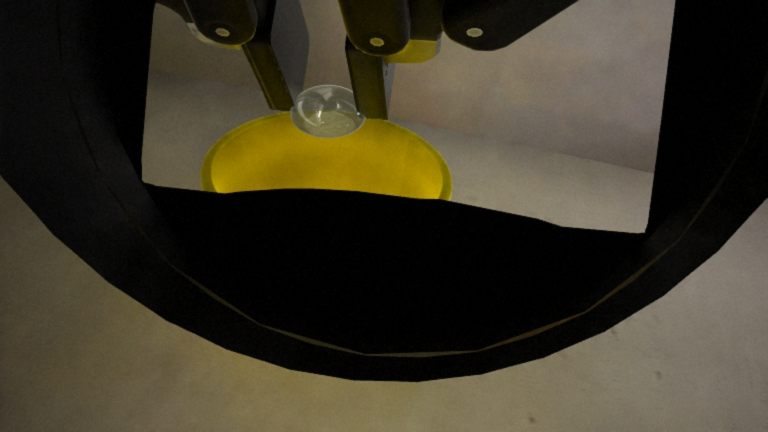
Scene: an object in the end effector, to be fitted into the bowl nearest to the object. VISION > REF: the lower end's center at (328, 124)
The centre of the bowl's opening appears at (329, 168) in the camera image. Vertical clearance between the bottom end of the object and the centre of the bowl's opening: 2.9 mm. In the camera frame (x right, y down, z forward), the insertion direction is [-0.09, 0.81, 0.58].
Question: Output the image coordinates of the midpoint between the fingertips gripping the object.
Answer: (335, 79)

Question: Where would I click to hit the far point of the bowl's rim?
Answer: (331, 113)

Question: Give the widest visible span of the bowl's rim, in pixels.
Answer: 230 px

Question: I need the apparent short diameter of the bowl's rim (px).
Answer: 125 px

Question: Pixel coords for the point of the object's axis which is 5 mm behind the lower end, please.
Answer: (328, 106)

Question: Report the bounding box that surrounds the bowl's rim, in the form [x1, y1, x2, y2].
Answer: [212, 113, 441, 238]

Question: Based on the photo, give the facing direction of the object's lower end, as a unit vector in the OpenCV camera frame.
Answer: [-0.04, 0.82, 0.57]

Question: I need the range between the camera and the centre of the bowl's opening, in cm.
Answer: 17.8 cm

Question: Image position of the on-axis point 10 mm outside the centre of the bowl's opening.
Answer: (331, 131)

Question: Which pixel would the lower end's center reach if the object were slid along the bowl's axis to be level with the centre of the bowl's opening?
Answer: (327, 134)

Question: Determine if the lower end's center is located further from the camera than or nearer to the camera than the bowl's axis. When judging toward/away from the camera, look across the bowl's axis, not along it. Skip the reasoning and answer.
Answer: Further

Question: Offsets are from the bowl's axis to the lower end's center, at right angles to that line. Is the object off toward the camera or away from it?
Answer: away

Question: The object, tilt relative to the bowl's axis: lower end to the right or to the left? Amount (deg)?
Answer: Right, 3.0°

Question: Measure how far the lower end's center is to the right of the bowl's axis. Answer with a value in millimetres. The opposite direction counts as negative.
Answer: -0.8

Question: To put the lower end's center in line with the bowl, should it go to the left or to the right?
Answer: Right
